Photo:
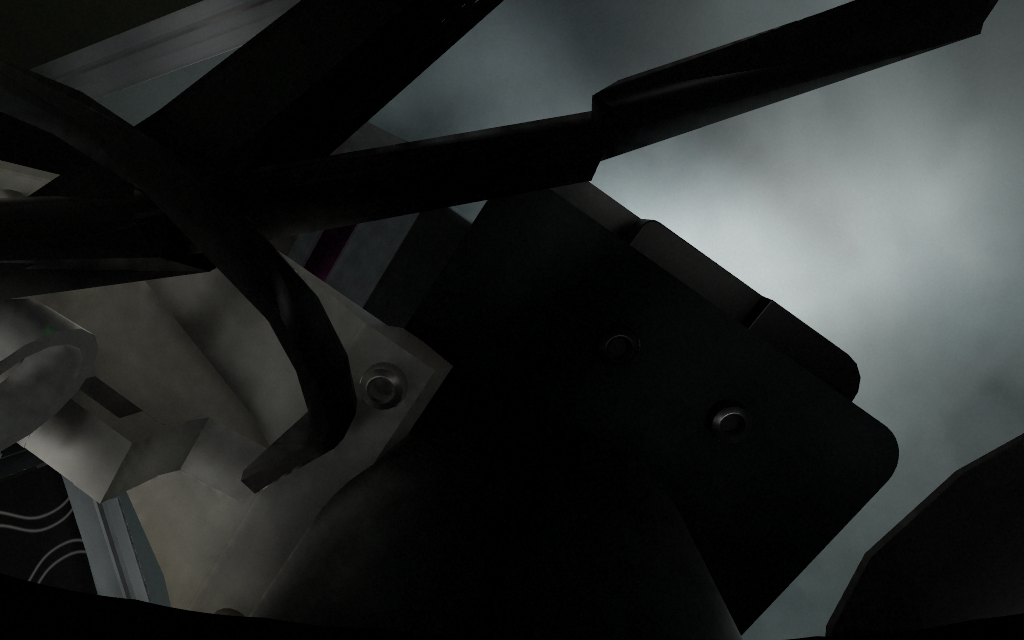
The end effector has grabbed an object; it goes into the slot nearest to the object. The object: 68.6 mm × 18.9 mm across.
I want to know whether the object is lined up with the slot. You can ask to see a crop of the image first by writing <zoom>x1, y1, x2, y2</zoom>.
<zoom>160, 0, 730, 570</zoom>
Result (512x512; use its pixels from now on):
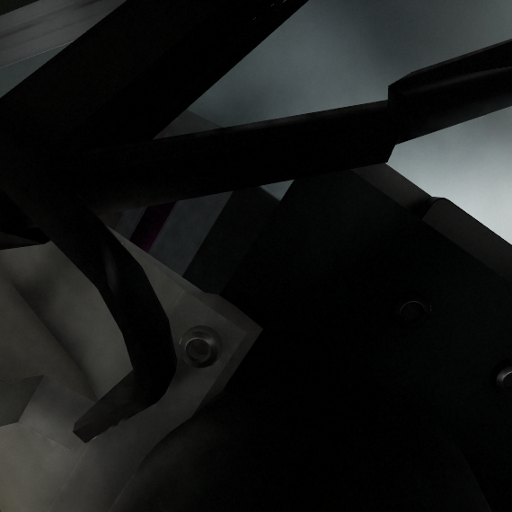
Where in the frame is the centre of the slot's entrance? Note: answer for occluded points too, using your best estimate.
[136, 250]
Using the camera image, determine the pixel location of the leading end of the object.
[203, 253]
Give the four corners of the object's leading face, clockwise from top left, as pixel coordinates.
[239, 176], [257, 182], [173, 319], [149, 325]
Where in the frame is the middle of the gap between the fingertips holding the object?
[318, 337]
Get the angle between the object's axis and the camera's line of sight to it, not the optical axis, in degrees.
68°
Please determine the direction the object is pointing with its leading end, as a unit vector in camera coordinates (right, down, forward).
[-0.80, -0.58, 0.15]
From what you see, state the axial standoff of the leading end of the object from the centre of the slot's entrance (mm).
31.1 mm
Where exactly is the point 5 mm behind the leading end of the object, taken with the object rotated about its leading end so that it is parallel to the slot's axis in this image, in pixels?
[213, 261]
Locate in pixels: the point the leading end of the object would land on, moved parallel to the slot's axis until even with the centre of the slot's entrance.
[140, 207]
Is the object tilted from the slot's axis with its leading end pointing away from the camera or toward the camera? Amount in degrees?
Away, 4°
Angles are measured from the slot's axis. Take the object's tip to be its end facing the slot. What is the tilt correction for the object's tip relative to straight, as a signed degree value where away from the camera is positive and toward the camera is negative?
-4°
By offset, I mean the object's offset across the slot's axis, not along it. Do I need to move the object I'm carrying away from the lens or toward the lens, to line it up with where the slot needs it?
I need to move it away from the lens.
